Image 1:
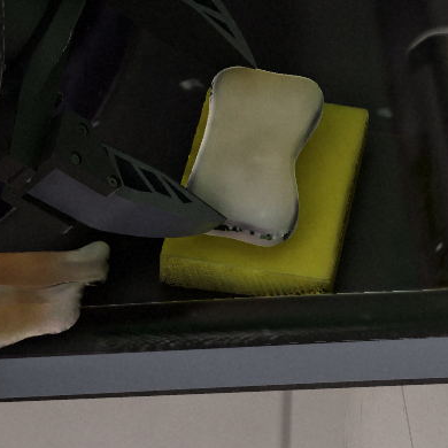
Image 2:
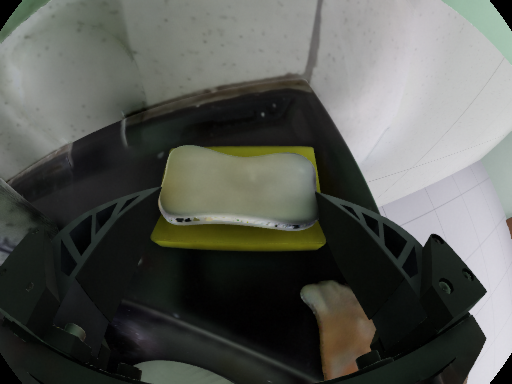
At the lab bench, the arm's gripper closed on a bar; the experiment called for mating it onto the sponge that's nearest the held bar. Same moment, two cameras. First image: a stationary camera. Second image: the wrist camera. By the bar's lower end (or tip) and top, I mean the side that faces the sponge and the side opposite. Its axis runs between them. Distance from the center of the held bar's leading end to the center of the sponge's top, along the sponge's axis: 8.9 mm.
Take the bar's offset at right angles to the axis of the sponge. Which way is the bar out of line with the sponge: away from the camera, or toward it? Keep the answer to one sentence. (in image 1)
It is out of line toward the camera.

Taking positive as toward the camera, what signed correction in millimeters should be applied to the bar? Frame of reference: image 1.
-2 mm

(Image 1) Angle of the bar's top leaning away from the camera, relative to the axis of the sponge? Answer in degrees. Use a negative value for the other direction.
-6

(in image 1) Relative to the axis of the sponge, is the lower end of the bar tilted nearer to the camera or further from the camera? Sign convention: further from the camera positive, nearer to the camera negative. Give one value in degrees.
6

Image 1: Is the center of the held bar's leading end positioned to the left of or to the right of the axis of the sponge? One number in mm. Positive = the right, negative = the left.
-7

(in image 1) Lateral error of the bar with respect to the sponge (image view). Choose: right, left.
Left

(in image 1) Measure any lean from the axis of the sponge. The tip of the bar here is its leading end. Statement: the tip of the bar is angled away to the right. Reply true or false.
false

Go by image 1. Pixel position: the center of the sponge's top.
(267, 179)

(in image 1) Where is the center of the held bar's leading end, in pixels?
(251, 167)

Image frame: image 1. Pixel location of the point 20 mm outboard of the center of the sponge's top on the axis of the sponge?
(268, 144)

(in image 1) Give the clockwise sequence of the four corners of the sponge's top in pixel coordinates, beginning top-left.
(207, 83), (373, 105), (330, 279), (158, 256)

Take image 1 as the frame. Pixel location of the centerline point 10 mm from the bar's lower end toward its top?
(253, 151)

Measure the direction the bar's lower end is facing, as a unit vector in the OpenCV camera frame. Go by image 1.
[-0.10, 0.63, 0.77]

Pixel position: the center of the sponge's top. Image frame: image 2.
(237, 189)

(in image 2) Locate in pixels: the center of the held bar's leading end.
(241, 192)

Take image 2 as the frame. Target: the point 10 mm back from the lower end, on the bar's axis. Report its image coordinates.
(242, 183)

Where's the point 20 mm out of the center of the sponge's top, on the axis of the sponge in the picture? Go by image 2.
(234, 172)

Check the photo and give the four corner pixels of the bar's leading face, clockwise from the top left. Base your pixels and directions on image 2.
(177, 159), (305, 166), (315, 230), (163, 224)

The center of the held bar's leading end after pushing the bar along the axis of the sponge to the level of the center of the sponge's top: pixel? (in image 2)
(242, 198)

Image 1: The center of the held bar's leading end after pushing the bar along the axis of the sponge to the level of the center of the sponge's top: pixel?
(251, 182)
